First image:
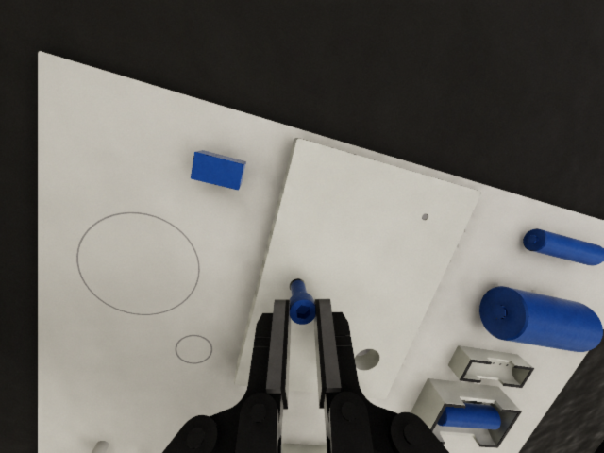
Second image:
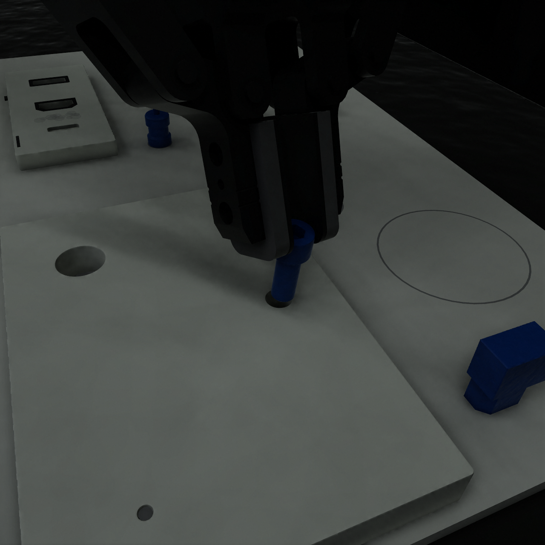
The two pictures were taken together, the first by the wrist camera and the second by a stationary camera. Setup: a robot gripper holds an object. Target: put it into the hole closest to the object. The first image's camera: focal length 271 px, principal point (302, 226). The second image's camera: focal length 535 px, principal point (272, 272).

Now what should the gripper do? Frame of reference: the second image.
Tilt the object's rear end 5 degrees left and 4 degrees farther from the camera, pivoting on its leading end. Shift the object 1 mm left and 1 mm farther from the camera. Then guide it straight in.

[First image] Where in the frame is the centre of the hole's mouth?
(297, 286)

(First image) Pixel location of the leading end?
(297, 286)

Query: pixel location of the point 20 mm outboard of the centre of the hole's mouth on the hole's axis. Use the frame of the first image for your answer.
(302, 307)

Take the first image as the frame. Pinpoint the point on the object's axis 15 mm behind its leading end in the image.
(300, 299)

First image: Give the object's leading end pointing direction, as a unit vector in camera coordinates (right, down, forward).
[-0.10, -0.21, 0.97]

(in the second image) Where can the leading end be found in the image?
(282, 294)

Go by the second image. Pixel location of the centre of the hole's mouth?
(279, 297)

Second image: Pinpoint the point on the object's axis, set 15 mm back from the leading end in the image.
(288, 260)

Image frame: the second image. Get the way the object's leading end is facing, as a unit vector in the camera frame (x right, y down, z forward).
[-0.12, 0.71, 0.69]

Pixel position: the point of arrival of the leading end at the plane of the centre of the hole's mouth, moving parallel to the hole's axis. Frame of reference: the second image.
(282, 300)

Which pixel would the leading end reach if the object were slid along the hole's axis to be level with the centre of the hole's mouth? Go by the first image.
(297, 283)
